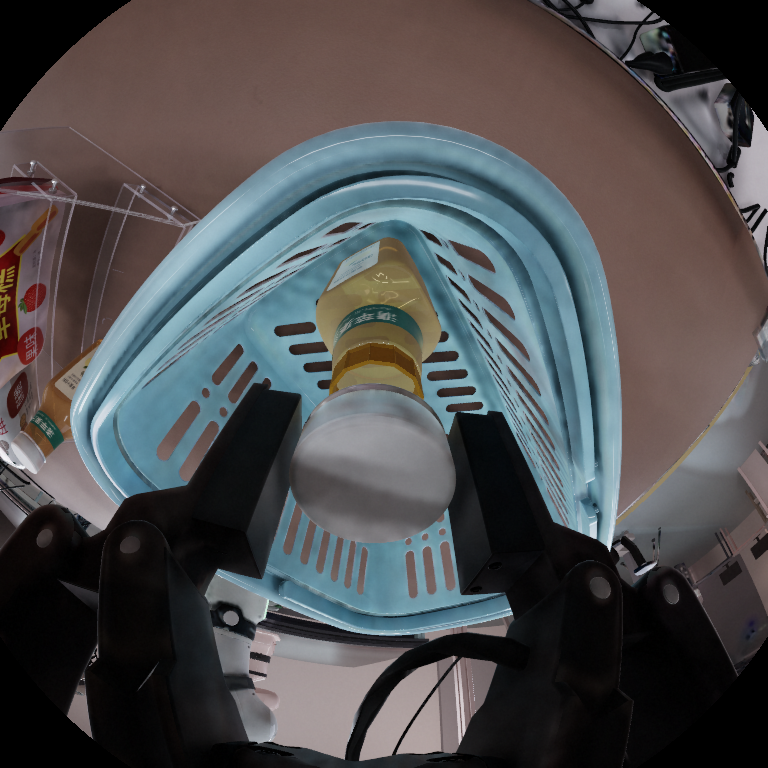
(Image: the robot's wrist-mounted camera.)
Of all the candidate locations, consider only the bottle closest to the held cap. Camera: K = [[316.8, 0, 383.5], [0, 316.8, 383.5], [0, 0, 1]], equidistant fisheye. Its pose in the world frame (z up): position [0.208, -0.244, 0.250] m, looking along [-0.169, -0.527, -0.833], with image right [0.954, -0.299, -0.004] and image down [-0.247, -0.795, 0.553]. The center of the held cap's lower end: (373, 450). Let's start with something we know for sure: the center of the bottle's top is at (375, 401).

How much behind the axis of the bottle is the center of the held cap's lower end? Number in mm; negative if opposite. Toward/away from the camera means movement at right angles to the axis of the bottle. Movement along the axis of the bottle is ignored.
-4.2
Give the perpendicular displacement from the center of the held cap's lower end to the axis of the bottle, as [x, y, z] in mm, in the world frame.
[-1.6, -3.9, 0.0]
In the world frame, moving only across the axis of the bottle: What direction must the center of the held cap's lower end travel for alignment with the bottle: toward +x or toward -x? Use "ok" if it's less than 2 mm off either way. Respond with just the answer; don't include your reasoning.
ok
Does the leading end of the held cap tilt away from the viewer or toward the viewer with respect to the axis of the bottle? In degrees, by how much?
12° away
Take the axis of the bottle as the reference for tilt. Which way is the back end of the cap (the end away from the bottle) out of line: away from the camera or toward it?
Toward it
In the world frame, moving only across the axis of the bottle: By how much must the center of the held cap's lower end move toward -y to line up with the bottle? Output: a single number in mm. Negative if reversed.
3.9
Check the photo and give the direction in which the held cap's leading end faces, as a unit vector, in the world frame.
[-0.07, -0.20, -0.98]
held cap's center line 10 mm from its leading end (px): (372, 473)
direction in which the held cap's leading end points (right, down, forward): [0.00, -0.37, 0.93]
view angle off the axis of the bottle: 37°
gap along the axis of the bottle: 27.4 mm
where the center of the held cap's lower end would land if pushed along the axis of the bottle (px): (376, 391)
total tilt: 12°
